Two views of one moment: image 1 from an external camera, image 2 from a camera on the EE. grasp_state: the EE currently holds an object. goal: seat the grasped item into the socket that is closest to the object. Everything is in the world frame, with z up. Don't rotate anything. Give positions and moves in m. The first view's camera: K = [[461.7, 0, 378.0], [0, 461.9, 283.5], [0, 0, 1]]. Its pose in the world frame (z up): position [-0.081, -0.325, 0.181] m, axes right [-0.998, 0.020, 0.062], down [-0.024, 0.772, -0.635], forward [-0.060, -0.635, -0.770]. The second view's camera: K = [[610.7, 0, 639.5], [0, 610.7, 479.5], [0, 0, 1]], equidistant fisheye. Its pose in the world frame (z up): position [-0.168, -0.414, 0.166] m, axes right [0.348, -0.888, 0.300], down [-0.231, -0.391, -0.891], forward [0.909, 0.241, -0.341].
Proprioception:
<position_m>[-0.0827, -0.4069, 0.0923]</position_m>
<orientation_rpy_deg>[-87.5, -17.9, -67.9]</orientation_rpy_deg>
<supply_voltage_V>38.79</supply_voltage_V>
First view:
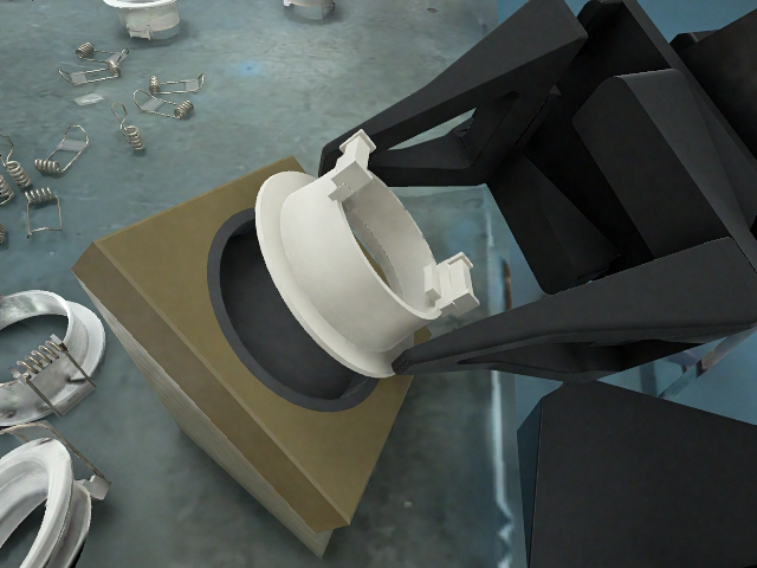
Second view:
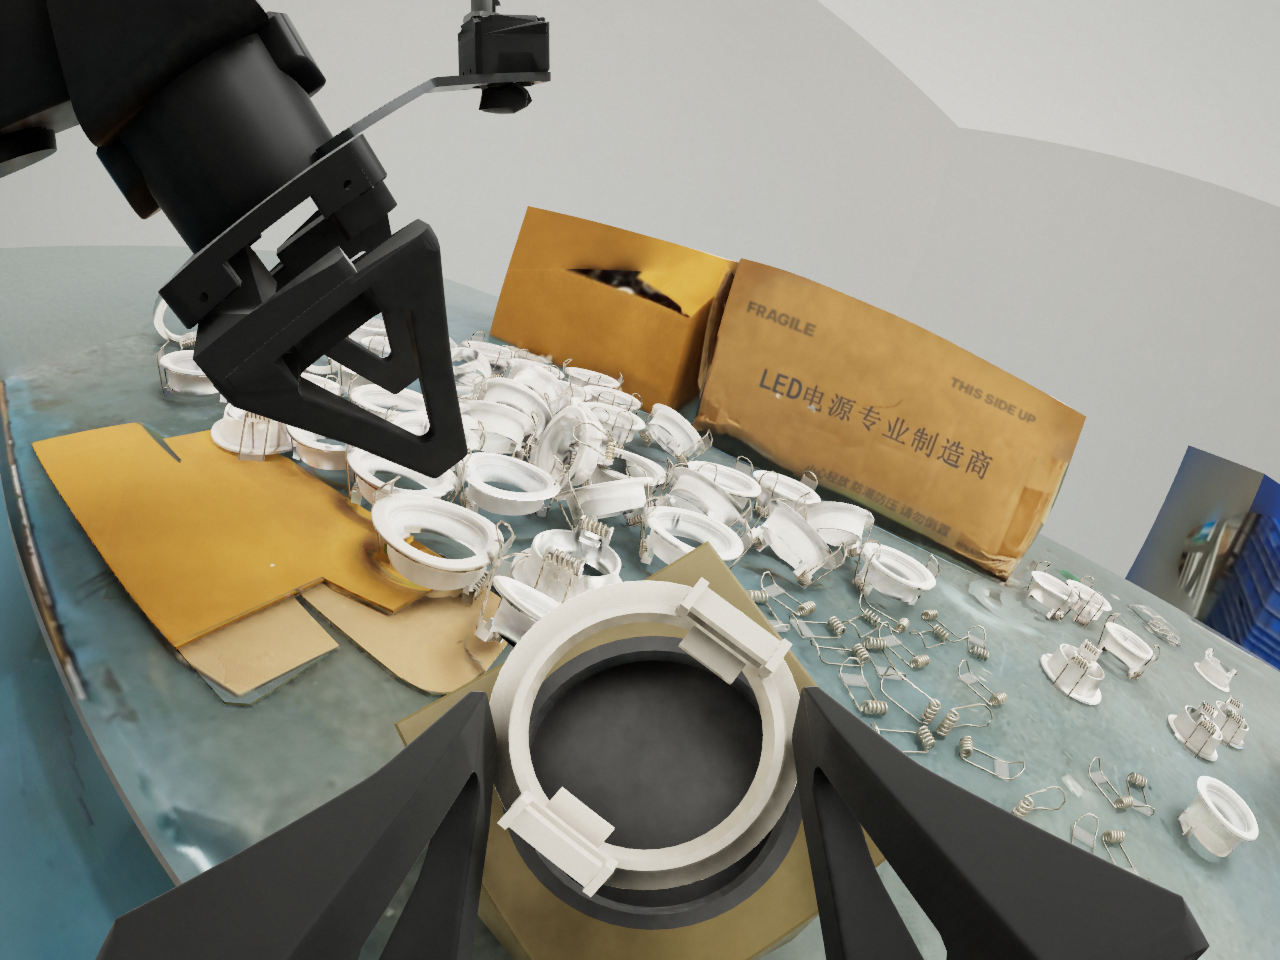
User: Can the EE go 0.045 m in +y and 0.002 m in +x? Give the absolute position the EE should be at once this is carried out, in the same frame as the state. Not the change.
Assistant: [-0.0807, -0.3619, 0.0923]

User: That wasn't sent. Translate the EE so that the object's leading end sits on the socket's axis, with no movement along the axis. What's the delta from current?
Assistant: [-0.0050, -0.0054, -0.0046]

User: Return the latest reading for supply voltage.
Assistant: 38.79 V
